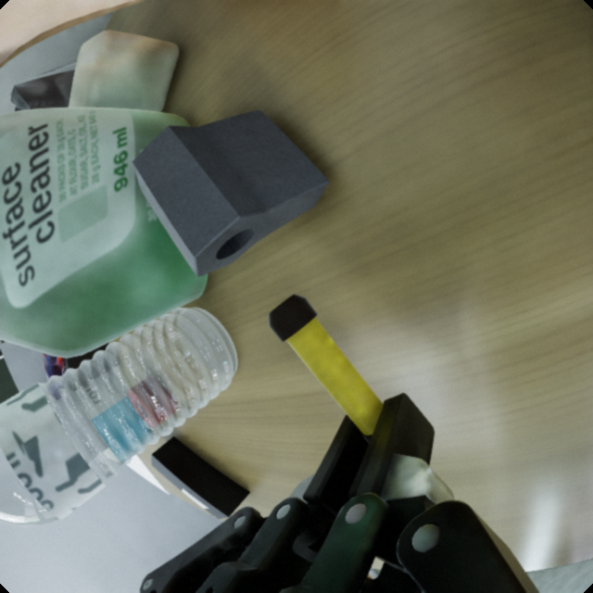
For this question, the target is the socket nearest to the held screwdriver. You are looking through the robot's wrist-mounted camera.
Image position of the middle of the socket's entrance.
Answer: (235, 244)
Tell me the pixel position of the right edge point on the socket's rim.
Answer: (254, 230)
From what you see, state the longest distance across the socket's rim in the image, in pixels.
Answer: 47
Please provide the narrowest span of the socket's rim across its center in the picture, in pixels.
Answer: 14
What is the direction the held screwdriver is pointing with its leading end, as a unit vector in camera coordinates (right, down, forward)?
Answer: [-0.62, -0.78, 0.03]
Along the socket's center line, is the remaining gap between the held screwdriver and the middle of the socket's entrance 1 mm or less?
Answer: No
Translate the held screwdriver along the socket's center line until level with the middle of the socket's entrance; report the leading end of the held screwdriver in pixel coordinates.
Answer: (233, 241)
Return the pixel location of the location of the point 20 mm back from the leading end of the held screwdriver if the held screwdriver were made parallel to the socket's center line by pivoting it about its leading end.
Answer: (321, 356)
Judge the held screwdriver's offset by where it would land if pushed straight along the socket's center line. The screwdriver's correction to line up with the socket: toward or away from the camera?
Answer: Away
